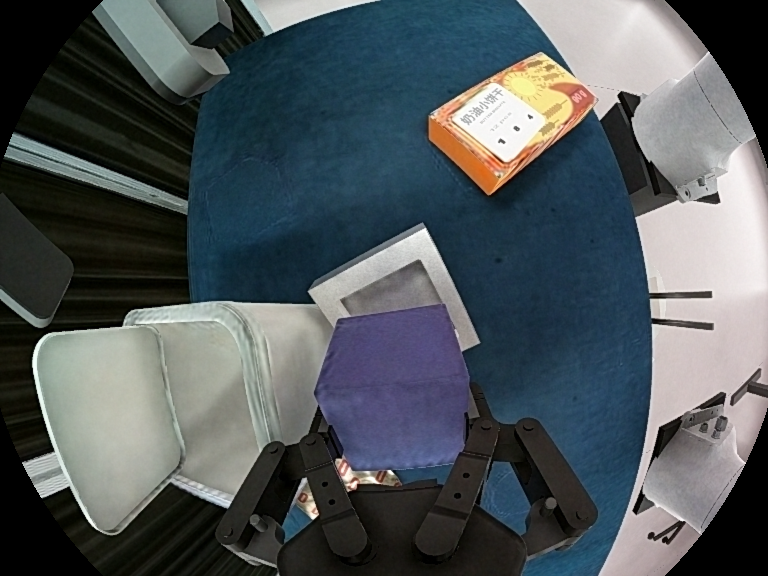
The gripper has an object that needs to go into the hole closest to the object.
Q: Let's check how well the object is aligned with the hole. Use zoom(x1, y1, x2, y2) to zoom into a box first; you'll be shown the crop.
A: zoom(260, 150, 580, 470)
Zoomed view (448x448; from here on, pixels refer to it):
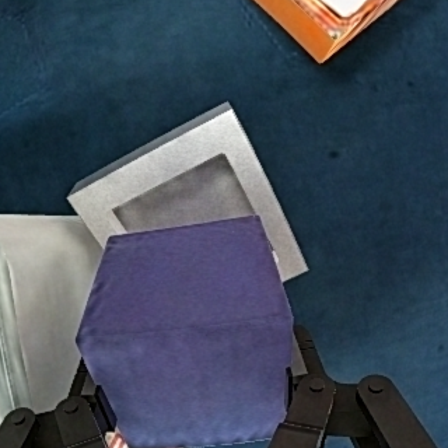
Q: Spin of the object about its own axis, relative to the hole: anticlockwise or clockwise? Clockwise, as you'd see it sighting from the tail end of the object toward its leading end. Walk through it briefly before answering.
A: Across its leading end, its midline runs from [127, 294] to [264, 277]
Matched to the hole, that would run from [135, 310] to [258, 258]
So it's rolled about 19° clockwise
=> Clockwise
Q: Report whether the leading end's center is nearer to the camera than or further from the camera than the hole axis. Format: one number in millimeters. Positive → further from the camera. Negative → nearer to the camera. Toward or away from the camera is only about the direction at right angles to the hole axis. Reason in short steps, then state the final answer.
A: Leading end at [194, 286], hole at [194, 239]
Gap along the axis ≈ 27.5 mm
Pushed straight in, it lands at [193, 257]
Its miss has a component of 18.3 px further from the camera
Scale that way ≈ 1.55 px/mm
Offset = 18.3 / 1.55 = 11.8 mm
=> 11.8
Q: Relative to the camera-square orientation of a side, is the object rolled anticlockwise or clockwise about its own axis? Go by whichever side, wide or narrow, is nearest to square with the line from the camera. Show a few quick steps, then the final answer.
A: Across its leading end, its midline runs from [127, 294] to [264, 277]
Square to the camera, that would run from [125, 288] to [263, 283]
So it's rolled about 7° anticlockwise
=> Anticlockwise
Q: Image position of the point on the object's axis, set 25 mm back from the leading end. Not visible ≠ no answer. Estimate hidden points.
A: [195, 320]
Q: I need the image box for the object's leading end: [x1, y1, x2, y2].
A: [109, 212, 266, 343]
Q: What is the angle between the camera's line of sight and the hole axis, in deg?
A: 30°
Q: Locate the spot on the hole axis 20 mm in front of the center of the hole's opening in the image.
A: [196, 259]
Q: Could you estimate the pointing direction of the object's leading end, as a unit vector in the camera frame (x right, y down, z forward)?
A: [0.03, -0.40, 0.92]
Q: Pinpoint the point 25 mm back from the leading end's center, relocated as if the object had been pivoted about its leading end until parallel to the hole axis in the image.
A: [196, 320]
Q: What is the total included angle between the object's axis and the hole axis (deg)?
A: 1°
